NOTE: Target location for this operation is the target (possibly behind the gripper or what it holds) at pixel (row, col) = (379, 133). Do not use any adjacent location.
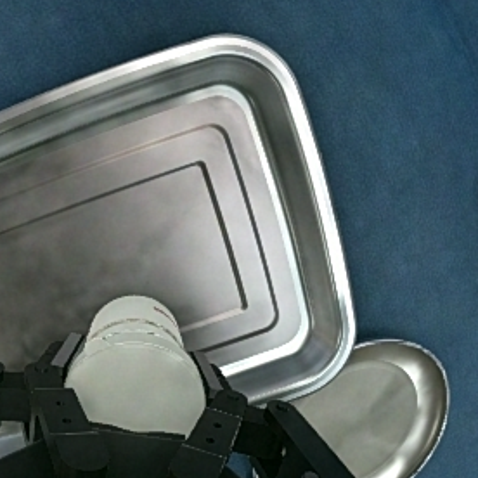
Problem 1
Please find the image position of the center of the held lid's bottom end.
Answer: (133, 395)
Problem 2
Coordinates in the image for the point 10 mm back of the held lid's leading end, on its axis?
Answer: (132, 409)
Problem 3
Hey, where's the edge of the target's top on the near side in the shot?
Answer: (134, 329)
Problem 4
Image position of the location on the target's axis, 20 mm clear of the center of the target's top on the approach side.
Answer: (132, 403)
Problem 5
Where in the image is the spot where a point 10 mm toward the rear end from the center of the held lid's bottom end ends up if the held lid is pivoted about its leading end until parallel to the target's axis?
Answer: (133, 409)
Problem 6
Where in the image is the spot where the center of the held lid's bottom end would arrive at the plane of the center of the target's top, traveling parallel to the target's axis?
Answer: (133, 375)
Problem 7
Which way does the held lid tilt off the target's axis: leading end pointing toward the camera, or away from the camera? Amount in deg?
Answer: away, 1 degree
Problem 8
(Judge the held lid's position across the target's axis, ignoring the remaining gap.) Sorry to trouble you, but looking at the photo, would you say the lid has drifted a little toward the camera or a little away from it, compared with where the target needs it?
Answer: toward
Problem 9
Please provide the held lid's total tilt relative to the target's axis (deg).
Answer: 1 degree
